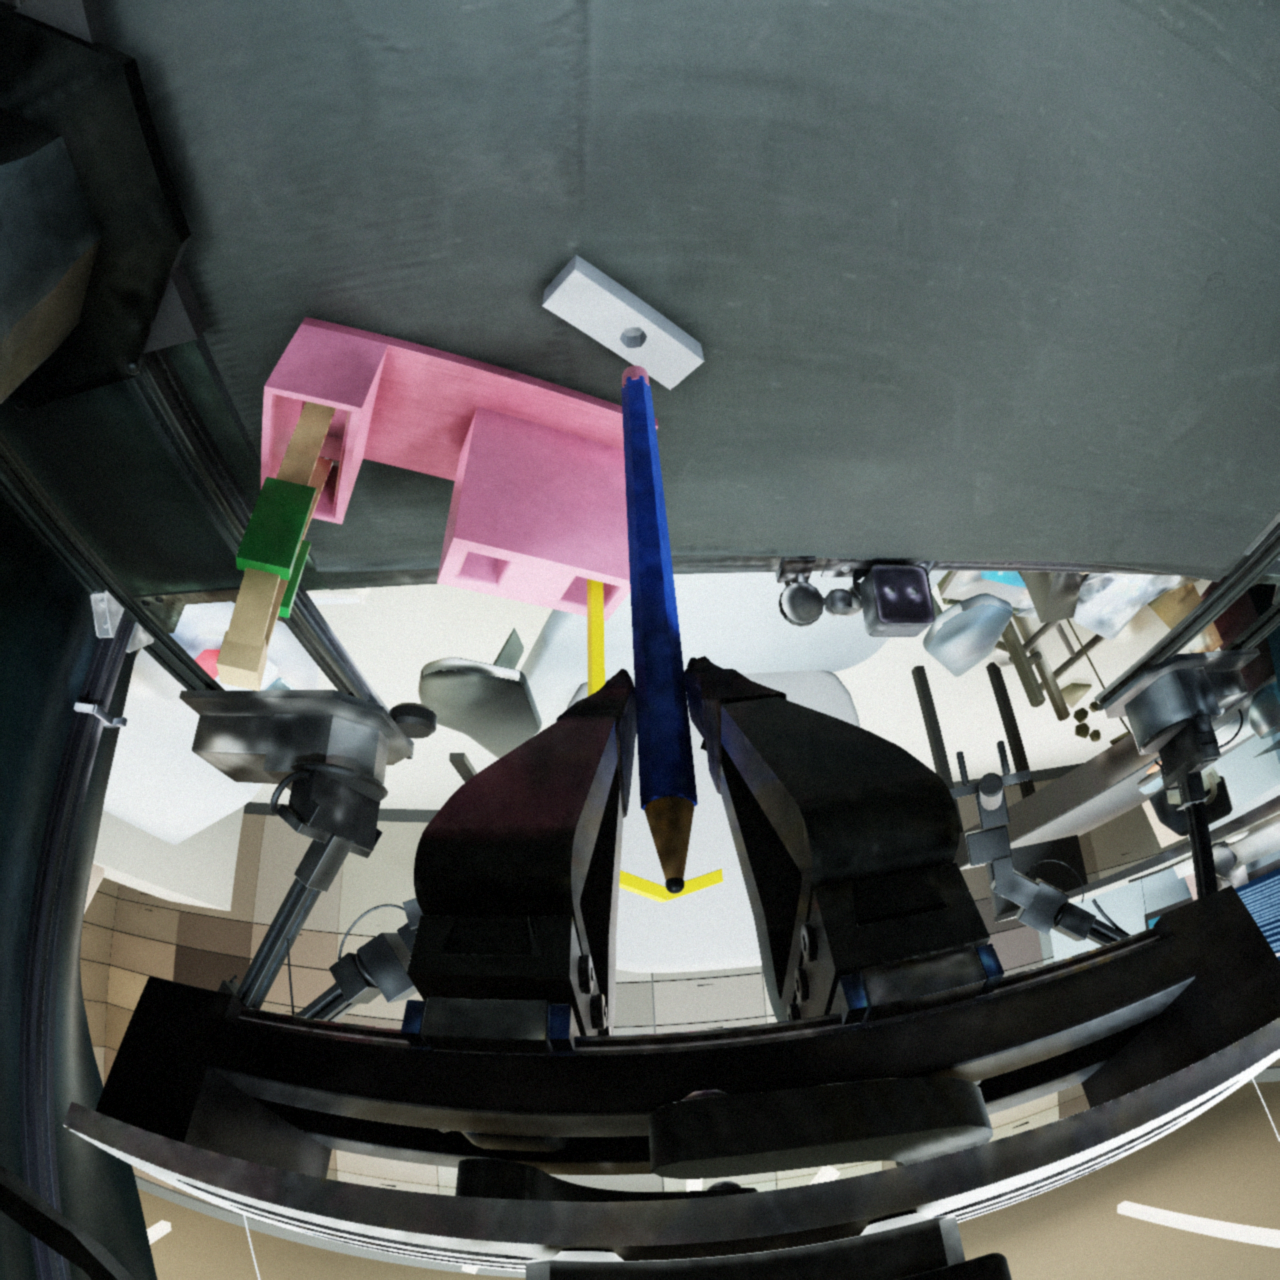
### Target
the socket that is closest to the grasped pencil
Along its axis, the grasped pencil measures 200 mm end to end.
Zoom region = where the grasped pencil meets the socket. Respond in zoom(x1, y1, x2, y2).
zoom(500, 250, 690, 440)
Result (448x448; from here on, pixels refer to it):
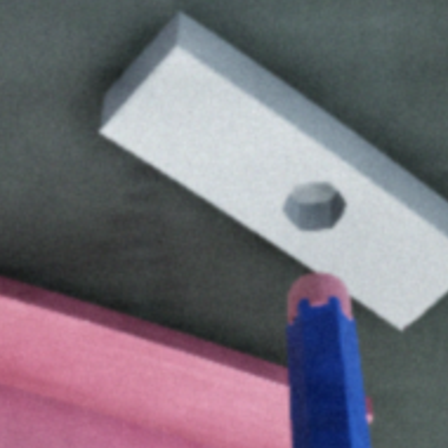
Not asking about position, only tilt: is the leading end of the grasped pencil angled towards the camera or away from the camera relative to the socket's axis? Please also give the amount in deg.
Away, 10°
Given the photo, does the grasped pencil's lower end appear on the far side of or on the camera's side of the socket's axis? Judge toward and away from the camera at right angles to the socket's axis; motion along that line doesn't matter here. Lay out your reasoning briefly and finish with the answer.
Leading end at (318, 297), socket at (314, 206)
Gap along the axis ≈ 33.6 mm
Pushed straight in, it lands at (311, 195)
Its miss has a component of 11.5 px towards the camera
Scale that way ≈ 4.41 px/mm
Offset = 11.5 / 4.41 = 2.6 mm
So: Camera's side
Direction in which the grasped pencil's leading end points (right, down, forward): [-0.04, -0.76, 0.65]
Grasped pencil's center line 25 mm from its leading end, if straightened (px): (324, 387)
